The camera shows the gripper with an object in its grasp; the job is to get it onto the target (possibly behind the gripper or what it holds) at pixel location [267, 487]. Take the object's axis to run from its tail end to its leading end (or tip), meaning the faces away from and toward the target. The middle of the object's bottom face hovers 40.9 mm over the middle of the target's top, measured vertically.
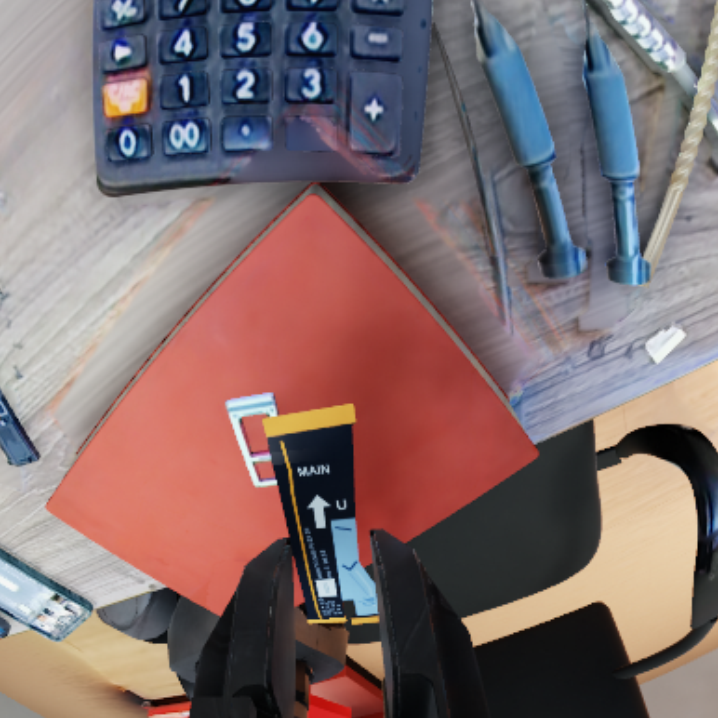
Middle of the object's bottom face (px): (325, 547)
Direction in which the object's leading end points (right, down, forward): [0.00, -0.69, 0.73]
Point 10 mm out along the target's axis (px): (264, 507)
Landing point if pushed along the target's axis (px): (325, 453)
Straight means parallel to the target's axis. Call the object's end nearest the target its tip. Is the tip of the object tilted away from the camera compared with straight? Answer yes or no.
no
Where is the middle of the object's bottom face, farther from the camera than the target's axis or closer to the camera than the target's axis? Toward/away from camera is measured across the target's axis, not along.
Closer
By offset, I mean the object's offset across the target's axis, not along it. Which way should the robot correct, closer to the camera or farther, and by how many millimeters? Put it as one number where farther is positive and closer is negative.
+17 mm
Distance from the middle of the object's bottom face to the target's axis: 26 mm
